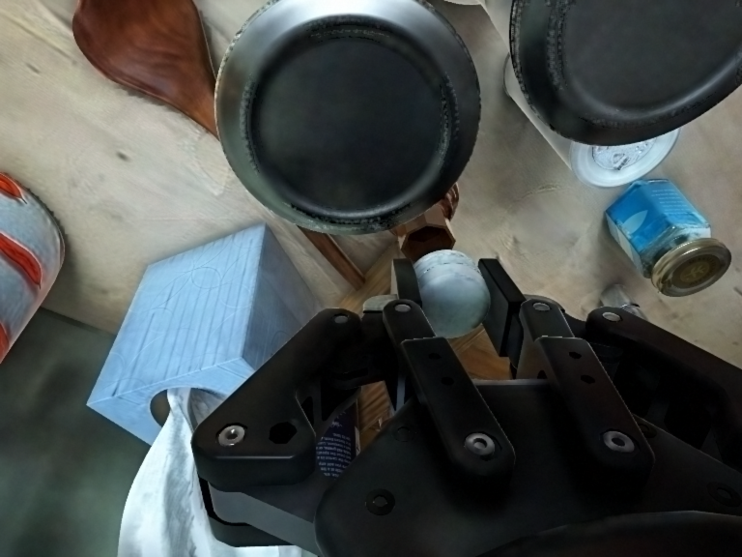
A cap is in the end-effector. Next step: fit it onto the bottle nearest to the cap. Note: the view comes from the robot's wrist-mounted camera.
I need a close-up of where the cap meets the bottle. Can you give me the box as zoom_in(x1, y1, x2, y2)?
zoom_in(360, 190, 520, 350)
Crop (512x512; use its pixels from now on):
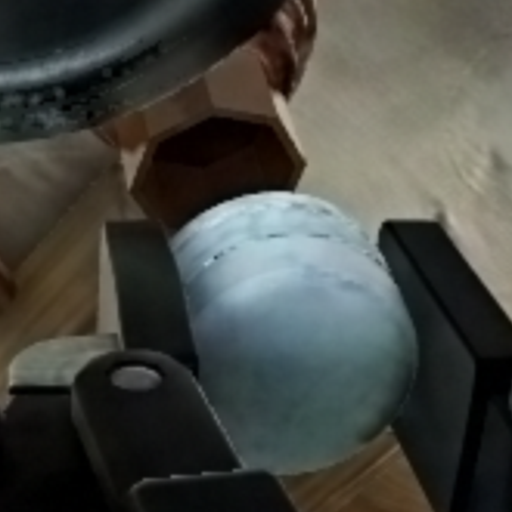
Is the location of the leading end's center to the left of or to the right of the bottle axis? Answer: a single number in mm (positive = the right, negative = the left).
1.9
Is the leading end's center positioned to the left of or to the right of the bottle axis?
Right
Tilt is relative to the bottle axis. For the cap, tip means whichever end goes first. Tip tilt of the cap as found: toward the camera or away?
As found, the tip is tilted 14° away from the camera.
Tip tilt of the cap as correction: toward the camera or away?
As correction, the tip should be tilted 14° toward the camera.
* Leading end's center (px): x=265, y=296
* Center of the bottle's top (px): x=217, y=178
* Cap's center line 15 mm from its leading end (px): x=289, y=359
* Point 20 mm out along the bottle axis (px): x=243, y=275
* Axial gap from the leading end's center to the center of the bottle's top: 24.6 mm
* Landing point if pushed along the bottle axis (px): x=230, y=174
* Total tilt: 14 degrees
